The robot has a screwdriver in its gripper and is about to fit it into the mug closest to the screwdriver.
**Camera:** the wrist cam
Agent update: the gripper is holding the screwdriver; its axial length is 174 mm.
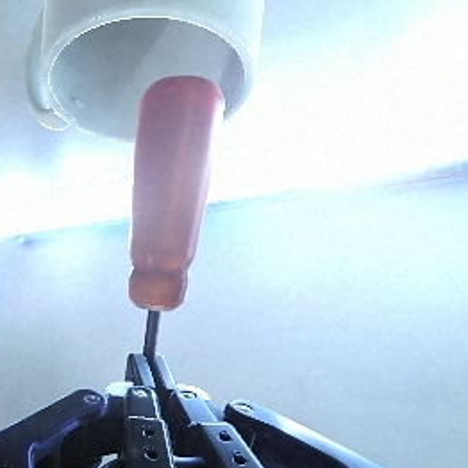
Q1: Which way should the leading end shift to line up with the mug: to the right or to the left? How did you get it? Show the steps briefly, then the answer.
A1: Leading end at [182, 92], mug at [143, 96]
Gap along the axis ≈ 7.8 mm
Pushed straight in, it lands at [184, 71]
Its miss has a component of 38.1 px to the right
Scale that way ≈ 2.42 px/mm
Offset = 38.1 / 2.42 = 15.7 mm
Answer: left
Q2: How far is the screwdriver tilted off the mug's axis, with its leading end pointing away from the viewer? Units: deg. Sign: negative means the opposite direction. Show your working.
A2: If it were straight, the screwdriver would be seen about 60° from end-on
It's seen about 69° from end-on
Its rear end leans 69 - 60 = 9° away from the viewer, so its leading end points toward the viewer
Answer: -9
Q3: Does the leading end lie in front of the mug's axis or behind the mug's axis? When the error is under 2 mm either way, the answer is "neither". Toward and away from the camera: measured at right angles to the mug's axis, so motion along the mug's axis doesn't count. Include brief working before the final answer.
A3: Leading end at [182, 92], mug at [143, 96]
Gap along the axis ≈ 7.8 mm
Pushed straight in, it lands at [184, 71]
Its miss has a component of 25.1 px toward the viewer
Scale that way ≈ 1.55 px/mm
Offset = 25.1 / 1.55 = 16.2 mm
Answer: in front
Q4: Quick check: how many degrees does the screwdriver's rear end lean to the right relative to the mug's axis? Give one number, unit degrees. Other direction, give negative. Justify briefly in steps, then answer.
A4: Leading end at [182, 92]
50 mm back along its center line: [165, 225]
If it were straight, that would be at [170, 222]
The difference has a component of 3.6 px to the left
At about 2.42 px/mm, that's 3.6 / 2.42 = 1.5 mm
Its rear end leans asin(1.5 / 50) = 2° that way, so its leading end points to the right
Answer: -2
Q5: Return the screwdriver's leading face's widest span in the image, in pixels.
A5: 80 px
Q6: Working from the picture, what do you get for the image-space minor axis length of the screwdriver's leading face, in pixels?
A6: 34 px
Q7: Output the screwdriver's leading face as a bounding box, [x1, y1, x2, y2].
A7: [143, 73, 222, 107]
